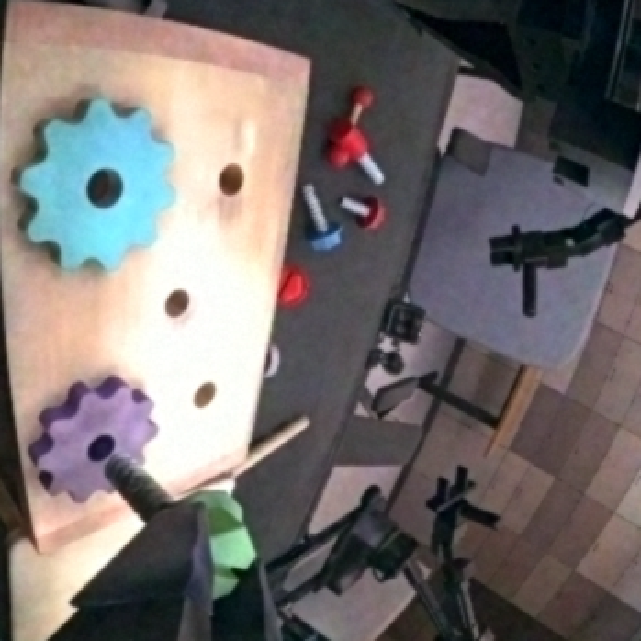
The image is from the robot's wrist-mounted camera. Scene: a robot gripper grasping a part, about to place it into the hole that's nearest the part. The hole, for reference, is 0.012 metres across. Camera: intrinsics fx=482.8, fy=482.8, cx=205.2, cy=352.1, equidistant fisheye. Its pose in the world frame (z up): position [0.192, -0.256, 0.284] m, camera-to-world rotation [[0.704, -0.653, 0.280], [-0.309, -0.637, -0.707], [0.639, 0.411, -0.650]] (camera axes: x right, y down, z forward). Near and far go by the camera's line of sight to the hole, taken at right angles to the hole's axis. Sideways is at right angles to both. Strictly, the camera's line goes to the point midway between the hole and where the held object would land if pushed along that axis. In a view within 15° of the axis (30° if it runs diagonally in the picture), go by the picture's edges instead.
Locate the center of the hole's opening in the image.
(101, 448)
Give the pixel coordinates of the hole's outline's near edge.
(94, 440)
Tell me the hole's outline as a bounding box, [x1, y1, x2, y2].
[87, 435, 115, 461]
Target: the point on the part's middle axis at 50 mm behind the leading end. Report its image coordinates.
(198, 550)
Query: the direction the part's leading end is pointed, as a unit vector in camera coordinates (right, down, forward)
[-0.57, -0.29, 0.77]
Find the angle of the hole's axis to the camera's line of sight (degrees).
47°
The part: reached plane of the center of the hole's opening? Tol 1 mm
no
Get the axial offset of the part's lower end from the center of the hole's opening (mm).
16.7 mm
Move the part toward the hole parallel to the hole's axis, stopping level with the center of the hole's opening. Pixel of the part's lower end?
(93, 438)
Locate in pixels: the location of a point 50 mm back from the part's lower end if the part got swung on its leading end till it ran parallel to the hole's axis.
(211, 561)
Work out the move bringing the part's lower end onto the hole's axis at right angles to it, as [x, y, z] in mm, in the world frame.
[-0.3, -6.7, 0.0]
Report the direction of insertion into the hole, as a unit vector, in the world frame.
[0.00, 0.00, -1.00]
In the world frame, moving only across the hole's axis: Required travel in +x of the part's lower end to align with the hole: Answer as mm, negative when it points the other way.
-0.3
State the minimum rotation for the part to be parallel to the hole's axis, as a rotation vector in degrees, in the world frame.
[11, 0, 0]
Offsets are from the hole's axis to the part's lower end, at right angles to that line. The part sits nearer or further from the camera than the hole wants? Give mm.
Nearer, 6.7 mm.
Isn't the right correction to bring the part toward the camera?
No
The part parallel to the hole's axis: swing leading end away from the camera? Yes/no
no
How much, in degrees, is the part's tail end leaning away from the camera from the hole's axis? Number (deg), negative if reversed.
-11
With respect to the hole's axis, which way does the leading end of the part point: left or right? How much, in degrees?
0°
